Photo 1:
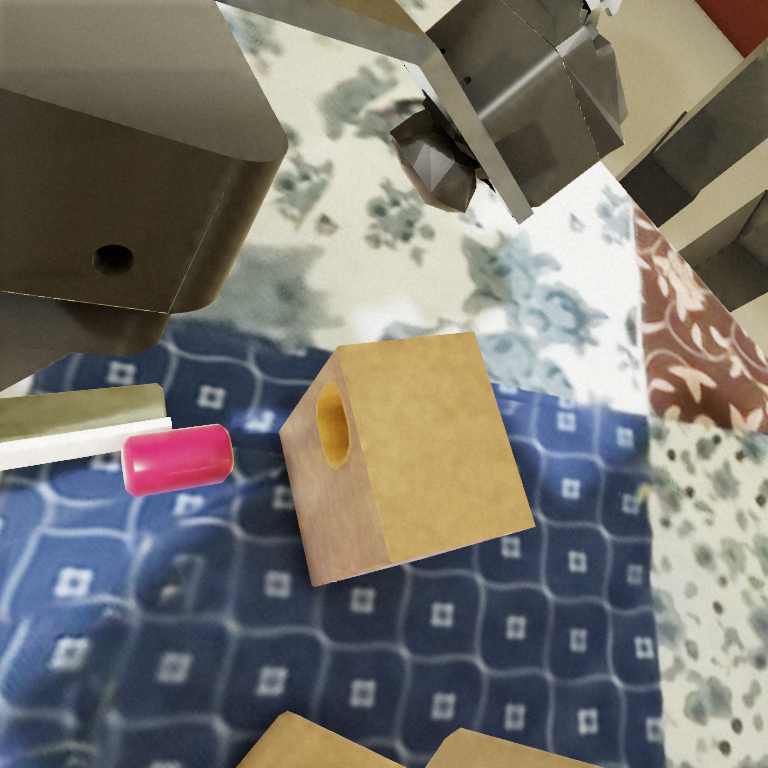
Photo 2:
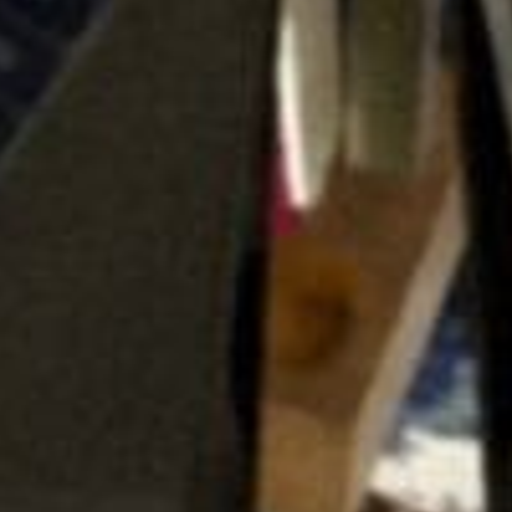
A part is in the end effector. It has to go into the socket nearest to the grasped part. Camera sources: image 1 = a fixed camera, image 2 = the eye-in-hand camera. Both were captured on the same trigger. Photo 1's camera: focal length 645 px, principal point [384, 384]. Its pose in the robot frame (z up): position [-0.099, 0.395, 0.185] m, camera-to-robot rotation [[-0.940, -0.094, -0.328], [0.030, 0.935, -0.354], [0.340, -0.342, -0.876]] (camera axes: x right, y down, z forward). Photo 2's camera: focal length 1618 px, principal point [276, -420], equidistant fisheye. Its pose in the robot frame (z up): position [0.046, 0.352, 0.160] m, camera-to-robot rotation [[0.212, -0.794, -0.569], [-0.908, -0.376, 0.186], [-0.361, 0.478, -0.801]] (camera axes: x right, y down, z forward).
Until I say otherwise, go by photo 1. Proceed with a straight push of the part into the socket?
No. Swing the part's back end 3 degrees to the far side, pivoting on its leading end. Move the part 2.1 mm toward the top of the picture. Then push it straight in.
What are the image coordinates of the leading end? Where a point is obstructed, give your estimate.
[227, 452]
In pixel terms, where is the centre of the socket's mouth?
[332, 425]
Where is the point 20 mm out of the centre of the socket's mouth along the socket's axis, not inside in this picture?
[244, 439]
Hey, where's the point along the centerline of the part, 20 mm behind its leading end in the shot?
[125, 466]
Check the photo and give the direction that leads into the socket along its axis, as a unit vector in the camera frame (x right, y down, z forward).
[0.91, -0.12, 0.40]
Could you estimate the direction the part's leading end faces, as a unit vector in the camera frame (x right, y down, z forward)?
[0.89, -0.09, 0.45]
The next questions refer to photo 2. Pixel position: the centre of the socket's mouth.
[292, 307]
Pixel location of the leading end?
[269, 197]
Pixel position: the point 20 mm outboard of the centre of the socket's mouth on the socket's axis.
[293, 216]
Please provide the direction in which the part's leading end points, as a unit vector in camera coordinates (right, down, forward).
[0.01, 0.83, 0.56]
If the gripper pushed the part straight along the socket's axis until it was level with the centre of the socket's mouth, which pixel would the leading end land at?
[270, 309]
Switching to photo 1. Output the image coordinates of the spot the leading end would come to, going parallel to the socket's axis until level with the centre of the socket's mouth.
[336, 434]
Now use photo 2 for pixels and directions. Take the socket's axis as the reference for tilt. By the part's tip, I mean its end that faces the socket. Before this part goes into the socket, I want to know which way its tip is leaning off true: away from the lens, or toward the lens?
Away from the lens
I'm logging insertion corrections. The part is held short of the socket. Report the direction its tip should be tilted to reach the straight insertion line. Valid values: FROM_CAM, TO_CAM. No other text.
TO_CAM
